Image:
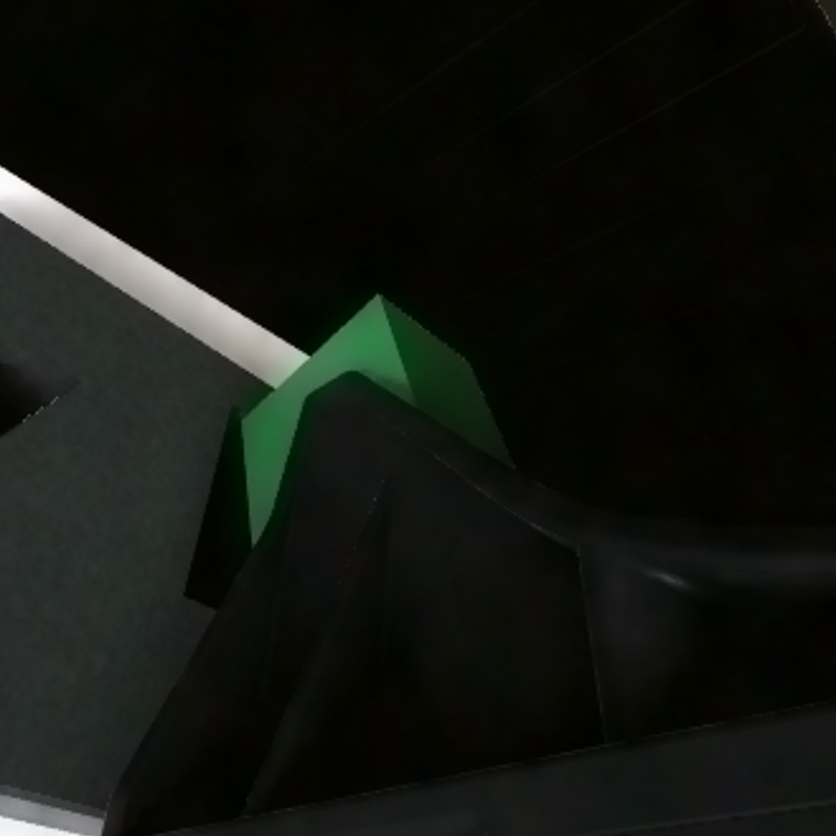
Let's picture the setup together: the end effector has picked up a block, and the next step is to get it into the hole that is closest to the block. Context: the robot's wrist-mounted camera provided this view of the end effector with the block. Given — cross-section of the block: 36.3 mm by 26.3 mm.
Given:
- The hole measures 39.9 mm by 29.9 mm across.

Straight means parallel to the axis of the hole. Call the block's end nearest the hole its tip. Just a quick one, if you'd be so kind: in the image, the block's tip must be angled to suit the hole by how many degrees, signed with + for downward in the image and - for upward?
-19°

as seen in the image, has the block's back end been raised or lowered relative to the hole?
it's been raised.

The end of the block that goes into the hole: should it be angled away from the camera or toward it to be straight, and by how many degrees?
Away from the camera, 13°

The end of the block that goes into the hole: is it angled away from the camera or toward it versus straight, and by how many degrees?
Toward the camera, 13°
